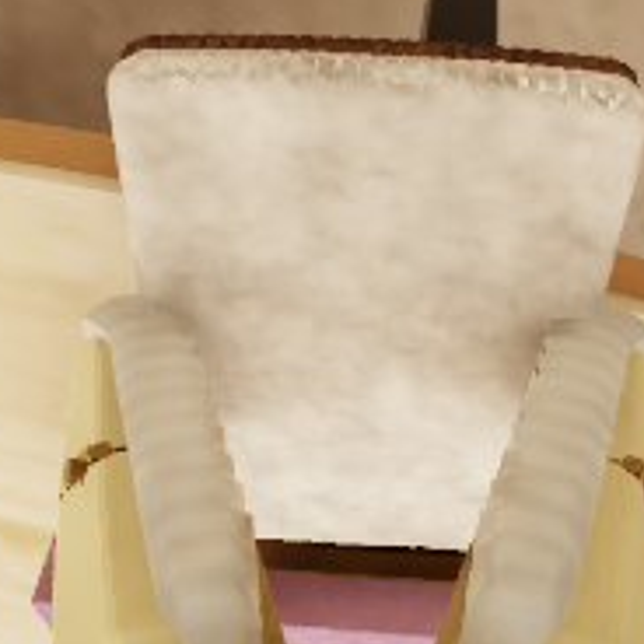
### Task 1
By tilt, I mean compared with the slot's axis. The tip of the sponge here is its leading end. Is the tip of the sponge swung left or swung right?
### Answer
It's swung left.
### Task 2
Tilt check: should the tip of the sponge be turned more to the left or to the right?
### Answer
right
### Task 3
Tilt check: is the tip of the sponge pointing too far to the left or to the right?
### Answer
left
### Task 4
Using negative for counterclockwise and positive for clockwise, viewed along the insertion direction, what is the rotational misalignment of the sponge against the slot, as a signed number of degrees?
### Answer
-6°
